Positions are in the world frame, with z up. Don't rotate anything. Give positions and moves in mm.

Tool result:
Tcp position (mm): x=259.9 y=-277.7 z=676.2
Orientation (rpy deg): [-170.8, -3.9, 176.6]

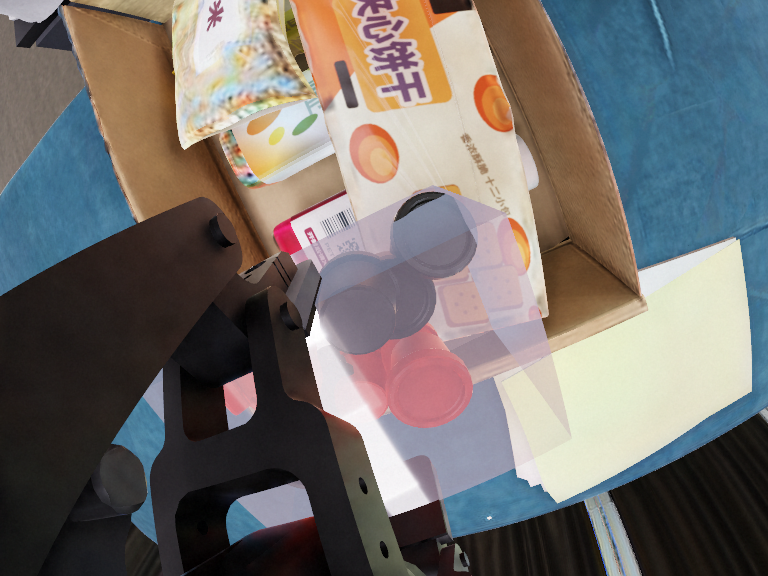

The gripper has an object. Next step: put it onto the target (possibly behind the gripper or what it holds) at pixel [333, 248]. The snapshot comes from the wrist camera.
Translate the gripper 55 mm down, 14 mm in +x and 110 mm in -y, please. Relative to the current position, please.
x=14.0 y=-110.0 z=-55.0
